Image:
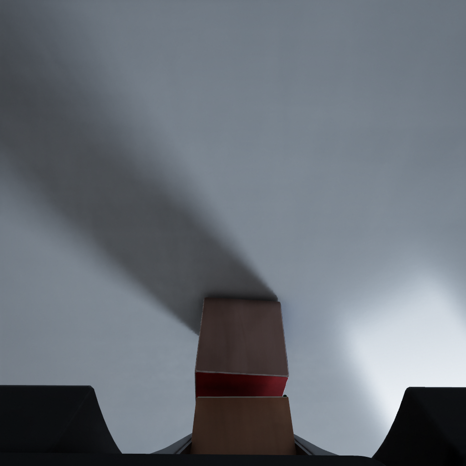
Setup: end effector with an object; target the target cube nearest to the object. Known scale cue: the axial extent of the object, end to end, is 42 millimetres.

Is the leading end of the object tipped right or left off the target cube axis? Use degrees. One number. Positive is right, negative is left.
-0.9

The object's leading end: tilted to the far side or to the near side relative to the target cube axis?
far side

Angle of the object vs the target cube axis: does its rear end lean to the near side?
yes

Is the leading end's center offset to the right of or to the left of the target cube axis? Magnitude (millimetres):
2 mm right

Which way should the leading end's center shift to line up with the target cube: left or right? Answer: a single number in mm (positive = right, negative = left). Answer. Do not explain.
-2

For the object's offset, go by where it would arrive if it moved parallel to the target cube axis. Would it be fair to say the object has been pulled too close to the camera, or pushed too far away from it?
pushed

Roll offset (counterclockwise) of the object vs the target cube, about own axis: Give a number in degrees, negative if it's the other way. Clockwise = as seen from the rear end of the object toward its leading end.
4.8

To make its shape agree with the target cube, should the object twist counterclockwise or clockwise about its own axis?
clockwise
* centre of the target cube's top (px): [238, 397]
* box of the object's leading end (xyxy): [196, 393, 288, 444]
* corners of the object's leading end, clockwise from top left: [196, 393], [288, 393], [283, 444], [202, 444]
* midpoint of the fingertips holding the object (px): [240, 441]
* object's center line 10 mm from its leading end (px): [242, 444]
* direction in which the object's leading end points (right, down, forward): [0.01, -0.50, 0.87]
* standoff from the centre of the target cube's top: 8 mm
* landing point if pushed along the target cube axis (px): [242, 403]
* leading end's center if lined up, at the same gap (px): [238, 414]
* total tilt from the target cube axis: 7.6°
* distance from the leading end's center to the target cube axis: 6 mm
